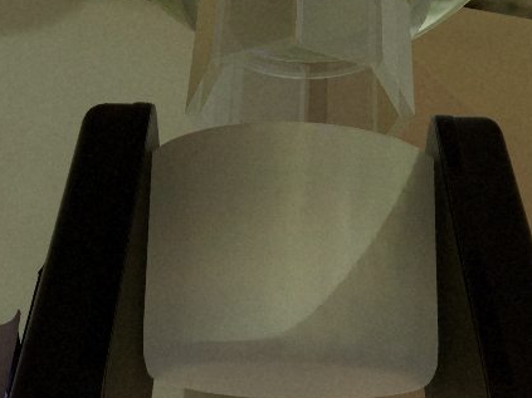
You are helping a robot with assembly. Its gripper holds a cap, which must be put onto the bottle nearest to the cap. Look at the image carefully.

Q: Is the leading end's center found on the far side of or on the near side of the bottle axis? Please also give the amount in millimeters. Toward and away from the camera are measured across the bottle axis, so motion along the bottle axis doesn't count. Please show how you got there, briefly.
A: Leading end at (292, 173), bottle at (299, 114)
Gap along the axis ≈ 7.4 mm
Pushed straight on, it lands at (295, 113)
Its miss has a component of 0.9 px to the near side
Scale that way ≈ 6.39 px/mm
Offset = 0.9 / 6.39 = 0.1 mm
So: Near side, 0.1 mm
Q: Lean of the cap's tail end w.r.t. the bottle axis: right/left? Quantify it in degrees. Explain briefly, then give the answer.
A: Leading end at (292, 173)
10 mm back along its center line: (290, 277)
If it were straight, that would be at (289, 264)
The difference has a component of 1.4 px right
At about 11.1 px/mm, that's 1.4 / 11.1 = 0.1 mm
Its tail end leans asin(0.1 / 10) = 1° that way, so its leading end points left
So: Right, 1°
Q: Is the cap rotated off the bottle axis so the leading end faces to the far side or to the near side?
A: Near side
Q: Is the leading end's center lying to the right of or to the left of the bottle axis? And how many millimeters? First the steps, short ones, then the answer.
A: Leading end at (292, 173), bottle at (299, 114)
Gap along the axis ≈ 7.4 mm
Pushed straight on, it lands at (295, 113)
Its miss has a component of 3.6 px left
Scale that way ≈ 10.06 px/mm
Offset = 3.6 / 10.06 = 0.4 mm
So: Left, 0.4 mm
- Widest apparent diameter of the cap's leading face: 296 px
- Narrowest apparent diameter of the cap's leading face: 95 px
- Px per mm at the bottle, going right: 10.1
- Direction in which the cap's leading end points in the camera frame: [0.04, -0.91, 0.41]
